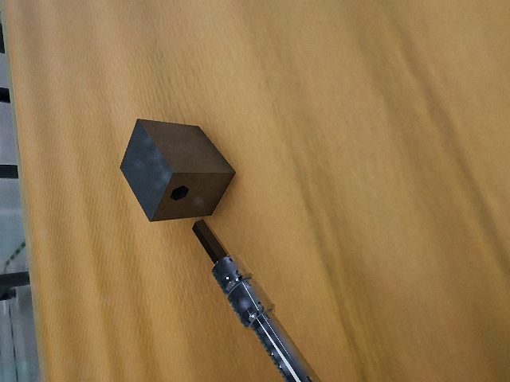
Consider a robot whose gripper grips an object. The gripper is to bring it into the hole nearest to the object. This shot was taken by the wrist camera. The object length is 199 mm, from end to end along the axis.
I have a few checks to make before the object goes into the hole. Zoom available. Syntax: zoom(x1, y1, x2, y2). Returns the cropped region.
zoom(130, 140, 280, 290)
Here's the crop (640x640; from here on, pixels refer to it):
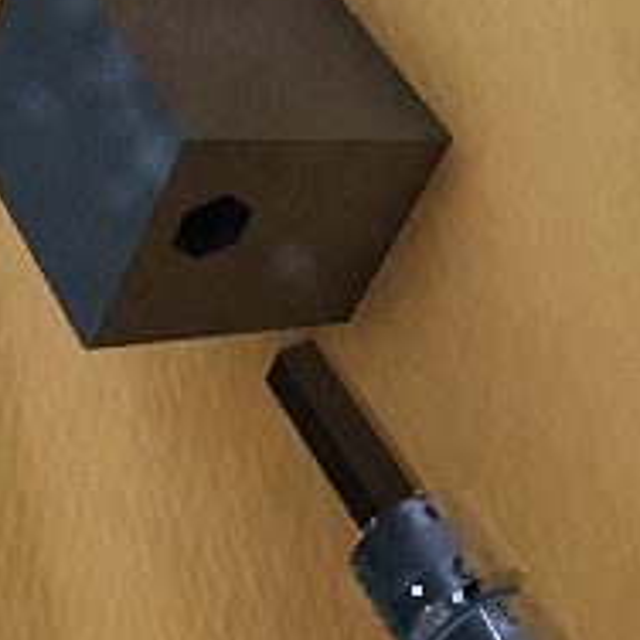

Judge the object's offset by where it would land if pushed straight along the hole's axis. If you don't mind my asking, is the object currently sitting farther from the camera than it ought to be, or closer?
closer

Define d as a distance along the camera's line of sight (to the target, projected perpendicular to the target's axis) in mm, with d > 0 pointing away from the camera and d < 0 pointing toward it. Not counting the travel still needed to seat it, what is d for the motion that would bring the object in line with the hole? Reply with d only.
2.1

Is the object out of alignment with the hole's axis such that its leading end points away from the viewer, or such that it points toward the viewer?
Away
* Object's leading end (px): (294, 358)
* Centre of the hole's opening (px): (212, 227)
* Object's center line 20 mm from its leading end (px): (396, 512)
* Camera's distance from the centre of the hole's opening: 15.9 cm
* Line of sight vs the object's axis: 54°
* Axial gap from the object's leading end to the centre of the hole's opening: 20.0 mm
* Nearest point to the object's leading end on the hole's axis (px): (302, 366)
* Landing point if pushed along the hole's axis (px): (203, 218)
